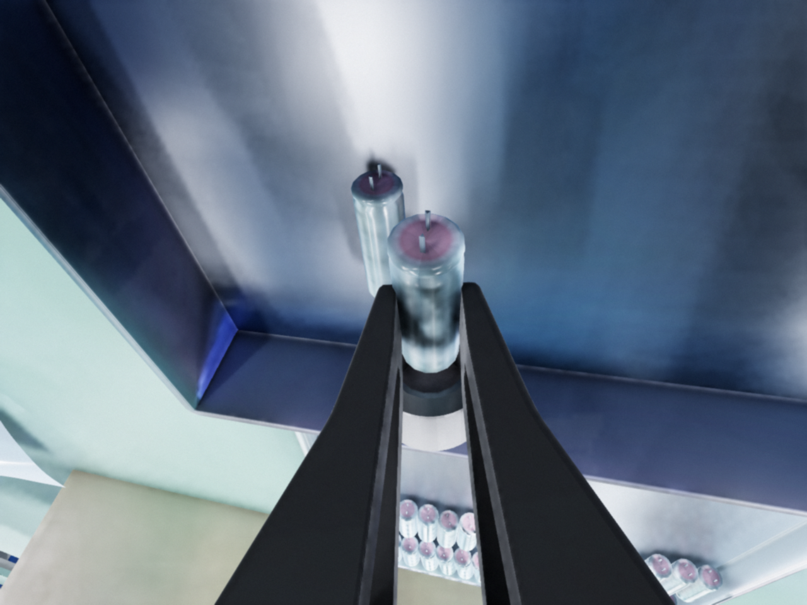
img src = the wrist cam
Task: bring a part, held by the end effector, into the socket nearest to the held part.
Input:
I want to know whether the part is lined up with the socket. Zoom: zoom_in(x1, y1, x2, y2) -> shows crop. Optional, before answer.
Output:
zoom_in(330, 170, 600, 440)
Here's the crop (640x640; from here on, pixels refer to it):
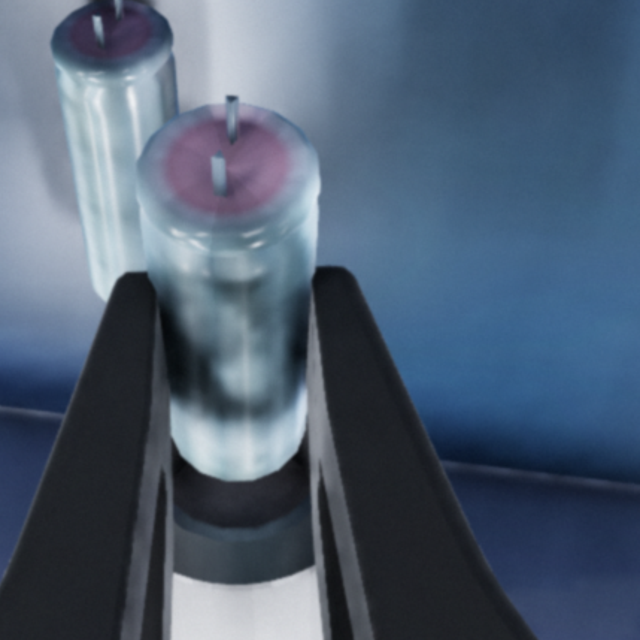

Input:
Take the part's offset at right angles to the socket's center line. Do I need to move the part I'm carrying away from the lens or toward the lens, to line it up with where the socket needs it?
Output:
I need to move it toward the lens.

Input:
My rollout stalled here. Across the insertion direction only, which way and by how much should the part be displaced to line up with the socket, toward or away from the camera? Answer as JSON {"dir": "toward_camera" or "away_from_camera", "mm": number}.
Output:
{"dir": "toward_camera", "mm": 2}

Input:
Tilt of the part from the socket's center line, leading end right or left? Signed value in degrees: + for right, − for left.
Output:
-1

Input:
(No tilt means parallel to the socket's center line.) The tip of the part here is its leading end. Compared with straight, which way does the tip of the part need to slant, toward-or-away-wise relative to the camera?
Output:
Toward the camera
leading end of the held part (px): [237, 423]
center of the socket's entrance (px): [237, 455]
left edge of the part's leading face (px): [169, 427]
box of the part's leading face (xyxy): [171, 365, 304, 484]
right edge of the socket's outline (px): [321, 449]
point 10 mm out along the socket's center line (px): [233, 397]
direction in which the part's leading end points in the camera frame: [0.06, 0.54, 0.84]
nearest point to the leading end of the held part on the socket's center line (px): [236, 441]
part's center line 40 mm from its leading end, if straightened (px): [215, 119]
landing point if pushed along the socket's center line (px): [238, 437]
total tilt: 7°
